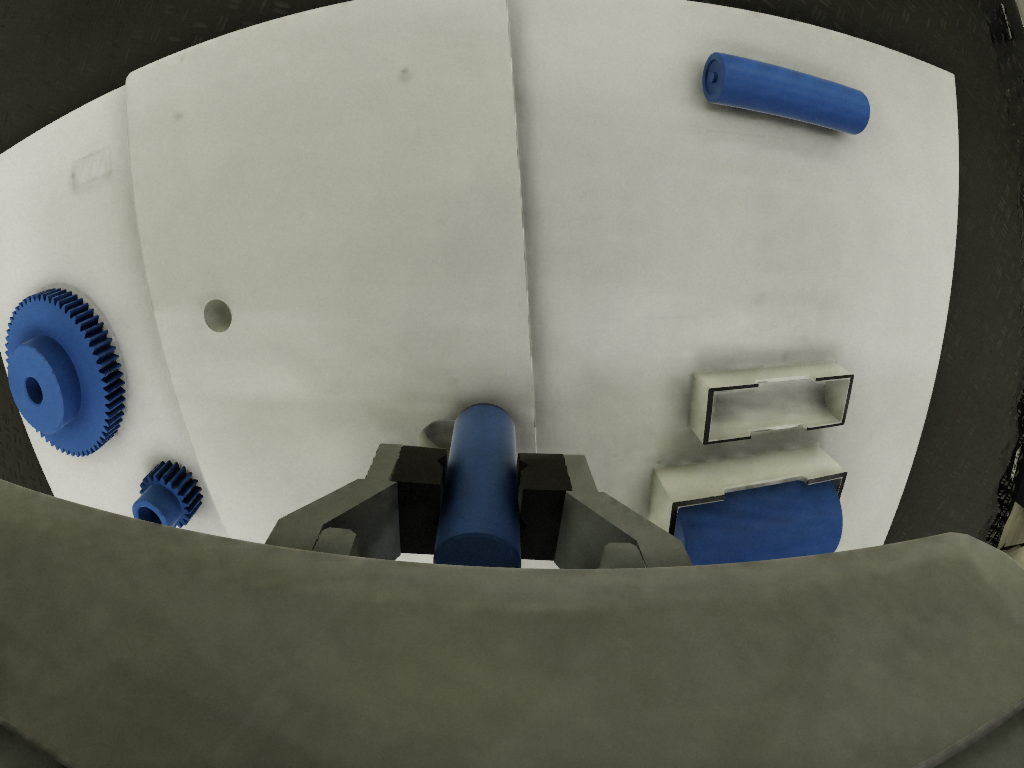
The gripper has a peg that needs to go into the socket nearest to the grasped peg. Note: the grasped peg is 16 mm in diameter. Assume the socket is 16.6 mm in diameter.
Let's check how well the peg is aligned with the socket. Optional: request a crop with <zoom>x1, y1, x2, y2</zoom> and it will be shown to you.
<zoom>350, 260, 670, 580</zoom>
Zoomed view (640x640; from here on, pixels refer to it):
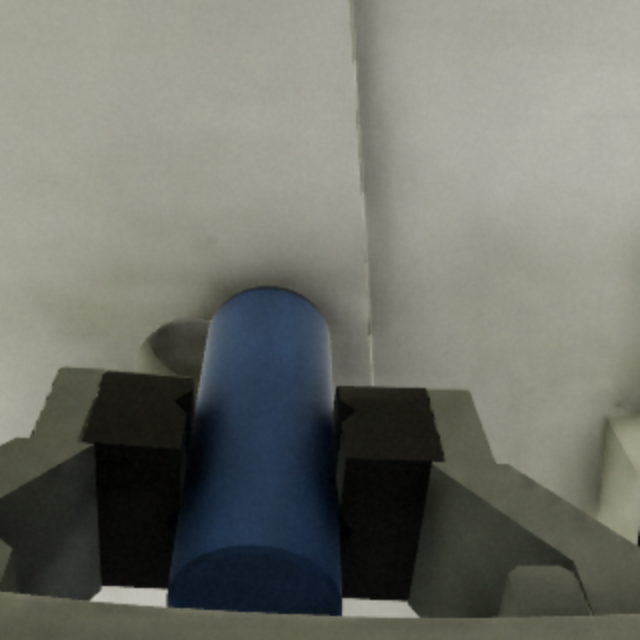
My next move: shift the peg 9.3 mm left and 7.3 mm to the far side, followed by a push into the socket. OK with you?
Not yet. Swing the peg's tail end 4° to the near side, pivoting on its leading end. Then make that move, and push it straight in.
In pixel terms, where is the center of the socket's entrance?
(196, 375)
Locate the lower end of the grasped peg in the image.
(269, 338)
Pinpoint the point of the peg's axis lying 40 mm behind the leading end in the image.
(257, 548)
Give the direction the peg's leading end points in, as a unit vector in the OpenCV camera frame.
[-0.02, -0.43, 0.90]
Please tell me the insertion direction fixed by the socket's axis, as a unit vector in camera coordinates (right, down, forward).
[-0.05, -0.37, 0.93]
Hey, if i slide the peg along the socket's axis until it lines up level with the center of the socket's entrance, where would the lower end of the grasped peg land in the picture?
(269, 333)
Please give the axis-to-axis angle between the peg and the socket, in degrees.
4°
